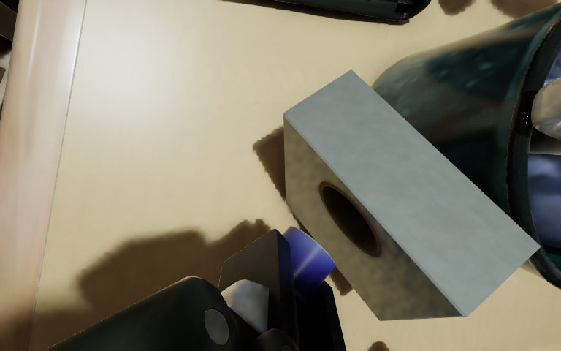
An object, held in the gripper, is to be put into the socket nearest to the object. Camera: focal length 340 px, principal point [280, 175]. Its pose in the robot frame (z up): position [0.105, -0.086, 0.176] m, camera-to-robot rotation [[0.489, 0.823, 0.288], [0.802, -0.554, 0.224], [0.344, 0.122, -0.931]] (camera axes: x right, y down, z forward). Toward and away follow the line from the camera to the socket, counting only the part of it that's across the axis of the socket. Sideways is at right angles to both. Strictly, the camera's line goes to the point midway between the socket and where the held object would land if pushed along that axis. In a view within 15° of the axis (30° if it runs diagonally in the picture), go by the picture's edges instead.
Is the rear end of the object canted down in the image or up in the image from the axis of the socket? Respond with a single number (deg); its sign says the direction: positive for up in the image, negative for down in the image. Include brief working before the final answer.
Leading end at [312, 245]
10 mm back along its center line: [291, 269]
If it were straight, that would be at [287, 264]
The difference has a component of 6.9 px down in the image
At about 3.31 px/mm, that's 6.9 / 3.31 = 2.1 mm
Its rear end leans asin(2.1 / 10) = 12° that way, so its leading end points up in the image
So: -12
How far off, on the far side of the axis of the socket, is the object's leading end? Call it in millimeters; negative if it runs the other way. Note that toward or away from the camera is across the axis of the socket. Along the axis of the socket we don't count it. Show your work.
Leading end at [312, 245], socket at [347, 219]
Gap along the axis ≈ 12.5 mm
Pushed straight in, it lands at [342, 222]
Its miss has a component of 6.2 px farther from the camera
Scale that way ≈ 0.93 px/mm
Offset = 6.2 / 0.93 = 6.7 mm
So: 6.7
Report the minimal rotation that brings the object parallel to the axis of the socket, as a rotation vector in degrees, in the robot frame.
[7, 0, -10]
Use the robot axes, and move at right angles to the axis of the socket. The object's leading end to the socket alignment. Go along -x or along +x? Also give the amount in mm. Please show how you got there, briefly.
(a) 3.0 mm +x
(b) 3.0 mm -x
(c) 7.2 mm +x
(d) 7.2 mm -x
Move down in the image ≈ 0.3 mm, along [0.87, 0.00, 0.50]
Move farther from the camera ≈ -6.6 mm, along [0.50, 0.00, -0.87]
x: 0.3 × 0.87 + -6.6 × 0.5 = -3.0 mm
So: b
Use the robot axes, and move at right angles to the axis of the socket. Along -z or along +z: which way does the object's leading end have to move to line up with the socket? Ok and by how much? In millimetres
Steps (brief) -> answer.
Move down in the image ≈ 0.3 mm, along [0.87, 0.00, 0.50]
Move farther from the camera ≈ -6.6 mm, along [0.50, 0.00, -0.87]
z: 0.3 × 0.5 + -6.6 × -0.87 = 5.9 mm
So: +z, 5.9 mm
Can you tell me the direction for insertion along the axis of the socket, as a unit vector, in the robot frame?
[0.00, 1.00, 0.00]
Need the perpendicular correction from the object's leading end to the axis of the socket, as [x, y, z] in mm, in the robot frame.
[-3.0, 0.0, 5.9]
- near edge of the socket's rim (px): [358, 211]
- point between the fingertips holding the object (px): [277, 274]
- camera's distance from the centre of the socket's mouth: 10.7 cm
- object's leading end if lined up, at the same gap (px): [316, 243]
